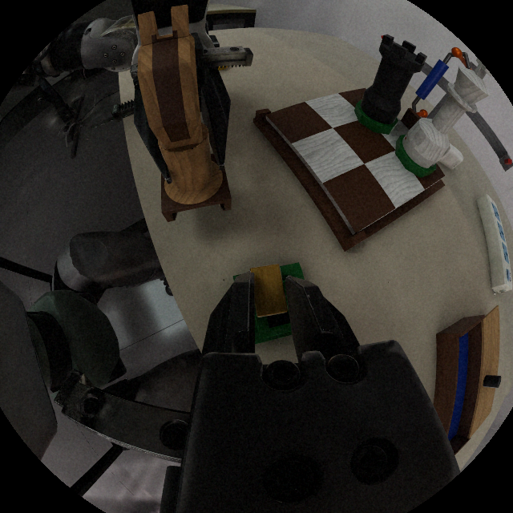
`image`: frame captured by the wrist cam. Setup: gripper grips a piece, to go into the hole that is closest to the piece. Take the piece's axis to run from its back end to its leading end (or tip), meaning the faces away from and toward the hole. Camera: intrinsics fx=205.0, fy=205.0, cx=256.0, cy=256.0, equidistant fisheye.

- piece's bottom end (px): [267, 293]
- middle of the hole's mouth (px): [279, 305]
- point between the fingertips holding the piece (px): [268, 281]
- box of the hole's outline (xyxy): [259, 279, 298, 331]
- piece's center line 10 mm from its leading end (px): [268, 290]
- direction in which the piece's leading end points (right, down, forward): [-0.01, 0.32, 0.95]
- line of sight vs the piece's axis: 9.0°
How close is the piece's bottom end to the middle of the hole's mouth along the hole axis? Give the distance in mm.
Unclear when looking along the axis: about 0 to 9 mm. A look from the side would settle it.
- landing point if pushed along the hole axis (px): [266, 293]
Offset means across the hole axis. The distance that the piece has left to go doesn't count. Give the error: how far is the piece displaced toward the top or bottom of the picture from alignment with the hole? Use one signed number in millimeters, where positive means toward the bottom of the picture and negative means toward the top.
-6.8 mm
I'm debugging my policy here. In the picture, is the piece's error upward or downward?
Upward
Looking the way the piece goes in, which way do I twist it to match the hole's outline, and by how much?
Counterclockwise, 3.9°
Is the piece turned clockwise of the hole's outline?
Yes.
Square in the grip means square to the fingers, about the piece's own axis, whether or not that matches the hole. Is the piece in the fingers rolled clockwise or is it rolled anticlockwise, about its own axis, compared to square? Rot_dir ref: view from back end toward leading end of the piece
anticlockwise
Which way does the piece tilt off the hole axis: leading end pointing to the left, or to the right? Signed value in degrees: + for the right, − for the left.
5.5
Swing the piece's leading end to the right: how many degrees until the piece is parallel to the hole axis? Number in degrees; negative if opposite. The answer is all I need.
-5.5
